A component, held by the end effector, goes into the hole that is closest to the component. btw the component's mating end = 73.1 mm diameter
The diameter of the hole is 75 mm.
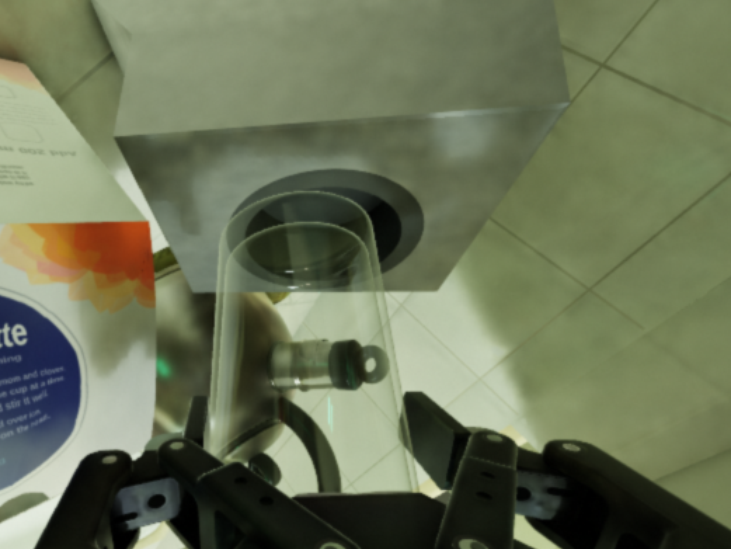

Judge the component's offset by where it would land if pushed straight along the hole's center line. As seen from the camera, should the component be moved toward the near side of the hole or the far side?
far
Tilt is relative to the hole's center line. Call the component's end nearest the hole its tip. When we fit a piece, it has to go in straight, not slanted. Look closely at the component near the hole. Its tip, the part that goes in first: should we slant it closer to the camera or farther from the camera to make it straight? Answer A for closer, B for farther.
B
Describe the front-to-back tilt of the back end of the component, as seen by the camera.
Leaning away from the camera
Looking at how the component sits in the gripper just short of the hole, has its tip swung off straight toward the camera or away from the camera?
Its tip has swung 4° toward the camera.
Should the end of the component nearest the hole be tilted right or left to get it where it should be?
right
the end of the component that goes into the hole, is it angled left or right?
left
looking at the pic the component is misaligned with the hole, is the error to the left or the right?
to the left
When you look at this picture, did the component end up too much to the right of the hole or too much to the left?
left
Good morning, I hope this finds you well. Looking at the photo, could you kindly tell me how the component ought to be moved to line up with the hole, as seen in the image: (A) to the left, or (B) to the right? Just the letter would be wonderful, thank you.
B
